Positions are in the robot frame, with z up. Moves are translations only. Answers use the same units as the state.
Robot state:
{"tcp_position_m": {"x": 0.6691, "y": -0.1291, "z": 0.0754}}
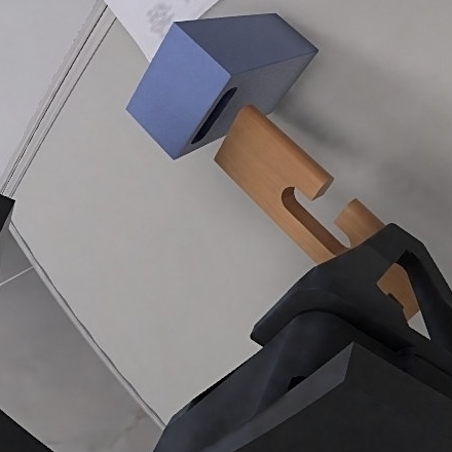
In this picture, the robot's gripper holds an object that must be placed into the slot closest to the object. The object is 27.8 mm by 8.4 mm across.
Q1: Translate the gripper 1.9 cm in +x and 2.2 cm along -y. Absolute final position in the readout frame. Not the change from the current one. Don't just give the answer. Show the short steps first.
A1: Now at {"x": 0.6691, "y": -0.1291, "z": 0.0754}
Move by {"x": 0.0190, "y": -0.0220, "z": 0.0000}
x: 0.6691 + 0.0190 = 0.6881
y: -0.1291 - 0.0220 = -0.1511
z: 0.0754 + 0.0000 = 0.0754
So: {"x": 0.6881, "y": -0.1511, "z": 0.0754}
